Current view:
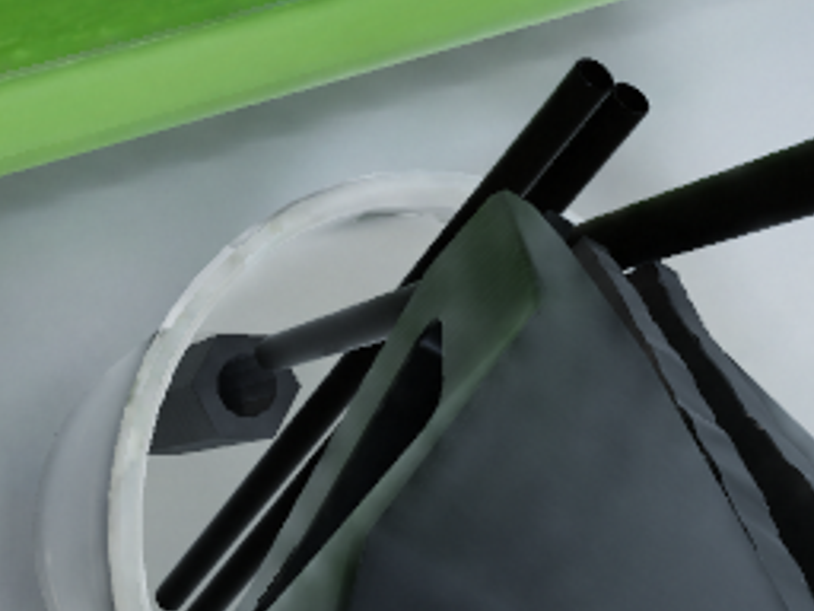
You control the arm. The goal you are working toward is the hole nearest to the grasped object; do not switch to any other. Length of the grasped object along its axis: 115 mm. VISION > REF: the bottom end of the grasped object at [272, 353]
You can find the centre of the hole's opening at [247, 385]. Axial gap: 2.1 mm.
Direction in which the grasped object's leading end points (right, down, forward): [-0.29, 0.30, 0.91]

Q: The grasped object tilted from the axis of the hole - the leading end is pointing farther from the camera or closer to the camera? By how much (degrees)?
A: 0°

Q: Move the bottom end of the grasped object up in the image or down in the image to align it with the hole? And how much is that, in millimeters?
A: 3 mm down

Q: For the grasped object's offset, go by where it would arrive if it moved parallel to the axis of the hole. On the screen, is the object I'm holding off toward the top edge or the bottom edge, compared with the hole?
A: top
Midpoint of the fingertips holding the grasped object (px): [539, 285]
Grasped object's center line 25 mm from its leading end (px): [342, 330]

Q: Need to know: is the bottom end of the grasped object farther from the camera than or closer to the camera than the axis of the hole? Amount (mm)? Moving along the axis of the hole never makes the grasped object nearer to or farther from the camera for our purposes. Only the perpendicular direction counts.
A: 3 mm farther

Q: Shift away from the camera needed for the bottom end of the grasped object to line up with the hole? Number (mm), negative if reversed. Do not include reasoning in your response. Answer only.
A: -3
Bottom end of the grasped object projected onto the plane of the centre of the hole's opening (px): [266, 355]
